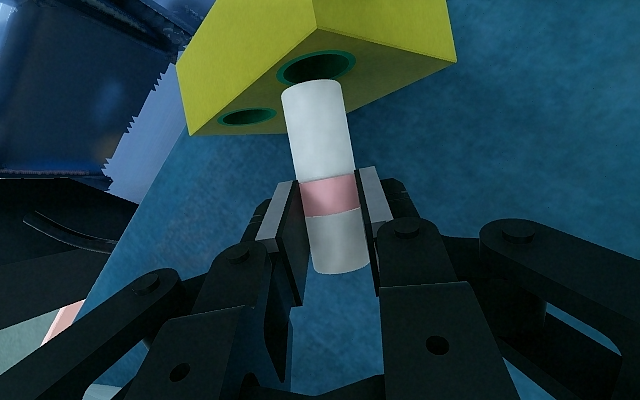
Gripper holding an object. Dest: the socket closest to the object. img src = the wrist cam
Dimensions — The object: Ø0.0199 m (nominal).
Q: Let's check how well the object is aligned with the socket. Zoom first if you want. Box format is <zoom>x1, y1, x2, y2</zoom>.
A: <zoom>120, 0, 470, 350</zoom>
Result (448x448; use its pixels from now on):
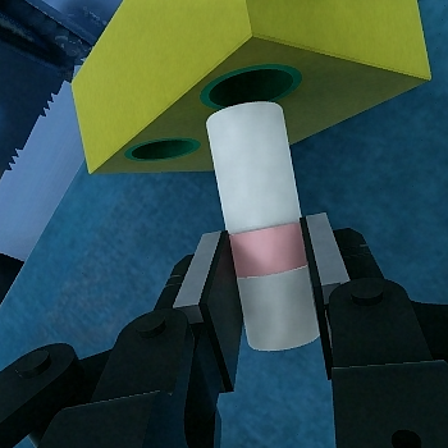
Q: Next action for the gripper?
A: Swing the object's back end 3 degrees toward the camera, pivoting on its leading end. Shift the object 3.0 mm right. Then push it straight in.
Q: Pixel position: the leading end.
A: (243, 114)
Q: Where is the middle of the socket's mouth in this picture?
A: (251, 89)
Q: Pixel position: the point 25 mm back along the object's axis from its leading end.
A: (261, 209)
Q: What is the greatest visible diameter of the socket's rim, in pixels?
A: 86
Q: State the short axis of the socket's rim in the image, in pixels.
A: 33
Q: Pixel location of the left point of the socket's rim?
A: (209, 98)
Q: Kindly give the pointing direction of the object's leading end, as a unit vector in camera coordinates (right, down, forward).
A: [-0.18, -0.98, -0.06]
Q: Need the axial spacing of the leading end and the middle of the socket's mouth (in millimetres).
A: 5.7
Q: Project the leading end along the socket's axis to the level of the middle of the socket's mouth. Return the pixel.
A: (239, 92)
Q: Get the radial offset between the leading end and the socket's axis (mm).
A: 3.0
